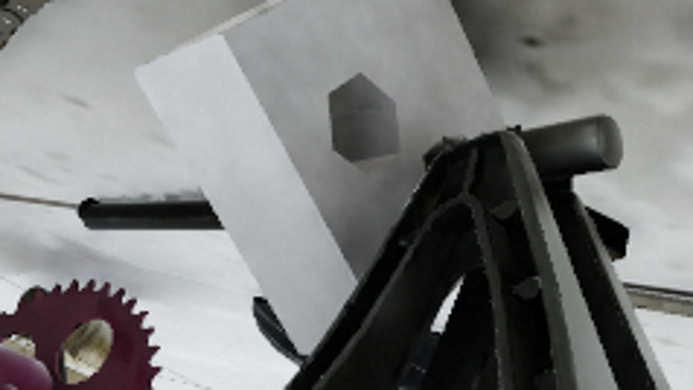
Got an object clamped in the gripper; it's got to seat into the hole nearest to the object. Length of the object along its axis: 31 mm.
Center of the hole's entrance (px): [365, 124]
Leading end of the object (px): [439, 173]
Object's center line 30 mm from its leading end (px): [603, 142]
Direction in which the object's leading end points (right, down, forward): [-0.80, 0.17, 0.57]
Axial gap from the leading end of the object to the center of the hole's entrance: 7 mm
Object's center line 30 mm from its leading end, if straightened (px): [594, 148]
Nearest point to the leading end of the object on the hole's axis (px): [394, 117]
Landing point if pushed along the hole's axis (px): [409, 178]
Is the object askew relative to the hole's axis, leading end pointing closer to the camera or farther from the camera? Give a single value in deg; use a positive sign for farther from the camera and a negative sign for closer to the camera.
-6
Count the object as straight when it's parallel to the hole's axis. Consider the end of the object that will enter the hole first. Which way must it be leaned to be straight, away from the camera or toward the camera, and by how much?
Away from the camera, 6°
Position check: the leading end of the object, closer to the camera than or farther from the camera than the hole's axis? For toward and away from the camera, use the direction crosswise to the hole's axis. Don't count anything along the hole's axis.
Farther
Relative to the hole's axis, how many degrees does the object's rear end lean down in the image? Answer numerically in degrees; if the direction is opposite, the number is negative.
-1
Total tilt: 6°
